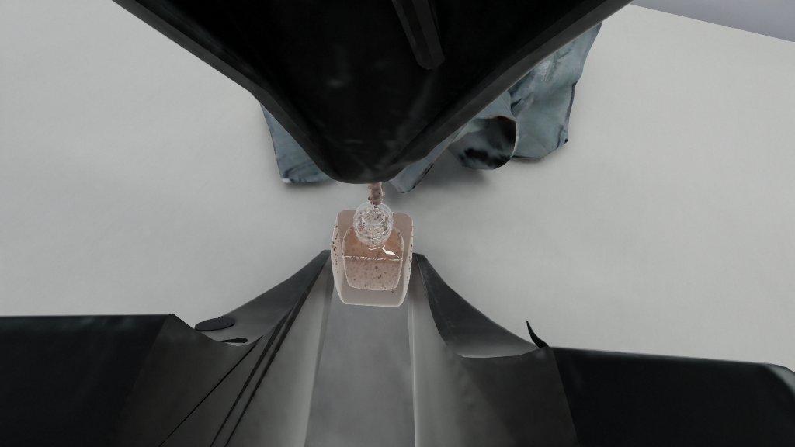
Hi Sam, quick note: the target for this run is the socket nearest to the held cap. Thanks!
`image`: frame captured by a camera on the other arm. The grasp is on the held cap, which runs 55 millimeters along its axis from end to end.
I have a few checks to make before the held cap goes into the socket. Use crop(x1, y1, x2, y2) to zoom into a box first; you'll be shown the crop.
crop(330, 160, 430, 260)
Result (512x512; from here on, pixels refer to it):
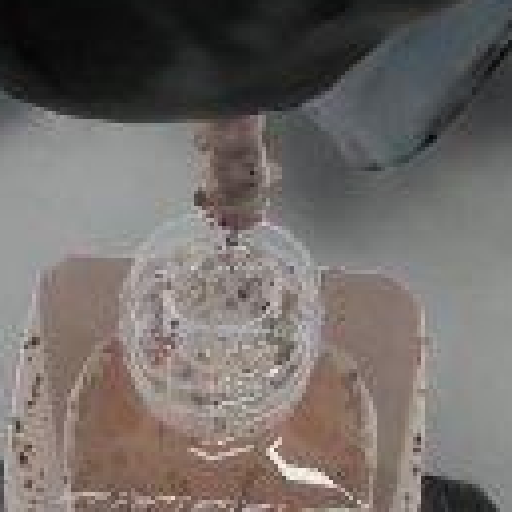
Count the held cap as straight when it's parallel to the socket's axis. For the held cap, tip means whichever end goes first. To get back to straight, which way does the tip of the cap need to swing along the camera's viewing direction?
Toward the camera
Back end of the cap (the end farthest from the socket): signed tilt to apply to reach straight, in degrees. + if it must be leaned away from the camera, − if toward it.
10.0°
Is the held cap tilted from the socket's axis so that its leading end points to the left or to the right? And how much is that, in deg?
Right, 3.6°
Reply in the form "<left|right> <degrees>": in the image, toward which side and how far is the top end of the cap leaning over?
left 3.6
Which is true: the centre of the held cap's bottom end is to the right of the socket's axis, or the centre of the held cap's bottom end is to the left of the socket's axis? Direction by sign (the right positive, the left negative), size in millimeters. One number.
0.6
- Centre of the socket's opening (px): [221, 279]
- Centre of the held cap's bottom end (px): [234, 208]
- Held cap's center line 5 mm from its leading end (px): [230, 162]
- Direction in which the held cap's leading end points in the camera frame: [-0.01, 0.42, 0.91]
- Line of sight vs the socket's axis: 36.1°
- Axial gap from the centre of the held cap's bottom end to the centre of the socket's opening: 5.9 mm
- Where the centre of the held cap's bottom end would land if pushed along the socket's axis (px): [231, 272]
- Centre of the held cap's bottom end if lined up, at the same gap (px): [223, 215]
